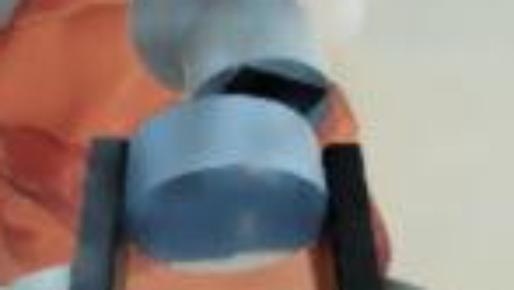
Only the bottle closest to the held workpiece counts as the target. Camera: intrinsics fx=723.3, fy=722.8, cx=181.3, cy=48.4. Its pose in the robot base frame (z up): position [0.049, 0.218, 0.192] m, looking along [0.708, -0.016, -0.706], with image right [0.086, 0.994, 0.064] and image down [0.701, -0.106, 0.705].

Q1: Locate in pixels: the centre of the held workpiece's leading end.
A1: (220, 157)

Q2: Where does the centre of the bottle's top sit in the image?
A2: (261, 108)

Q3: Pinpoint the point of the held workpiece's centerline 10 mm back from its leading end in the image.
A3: (225, 199)

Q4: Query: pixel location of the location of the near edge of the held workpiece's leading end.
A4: (208, 97)

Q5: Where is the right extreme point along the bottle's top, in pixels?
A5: (335, 97)

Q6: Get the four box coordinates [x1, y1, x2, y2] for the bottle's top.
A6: [189, 57, 334, 152]

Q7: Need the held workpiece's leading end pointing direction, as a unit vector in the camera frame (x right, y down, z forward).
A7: [-0.06, -0.72, 0.69]

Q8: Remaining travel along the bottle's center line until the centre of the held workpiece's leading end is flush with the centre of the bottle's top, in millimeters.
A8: 10.3 mm

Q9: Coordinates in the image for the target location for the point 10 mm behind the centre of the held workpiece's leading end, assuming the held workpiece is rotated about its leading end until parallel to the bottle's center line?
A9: (225, 199)

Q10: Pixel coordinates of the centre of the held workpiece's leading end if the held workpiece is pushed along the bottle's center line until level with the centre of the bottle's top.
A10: (215, 118)

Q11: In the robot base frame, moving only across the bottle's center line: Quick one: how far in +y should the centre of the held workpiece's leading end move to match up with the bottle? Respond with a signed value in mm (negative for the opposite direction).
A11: +10.0

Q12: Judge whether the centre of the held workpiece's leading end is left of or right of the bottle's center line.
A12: Left

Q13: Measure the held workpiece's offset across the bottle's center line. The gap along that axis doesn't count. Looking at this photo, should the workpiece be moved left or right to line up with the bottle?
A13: It should be moved right.

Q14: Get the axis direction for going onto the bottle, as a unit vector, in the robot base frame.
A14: [0.00, 0.00, -1.00]

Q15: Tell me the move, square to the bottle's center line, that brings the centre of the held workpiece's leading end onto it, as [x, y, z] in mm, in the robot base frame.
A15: [-1.8, 10.0, 0.0]

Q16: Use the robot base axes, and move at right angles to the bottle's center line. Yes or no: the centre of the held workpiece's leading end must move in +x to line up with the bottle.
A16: No

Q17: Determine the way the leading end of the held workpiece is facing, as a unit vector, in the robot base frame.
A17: [-0.02, 0.01, -1.00]
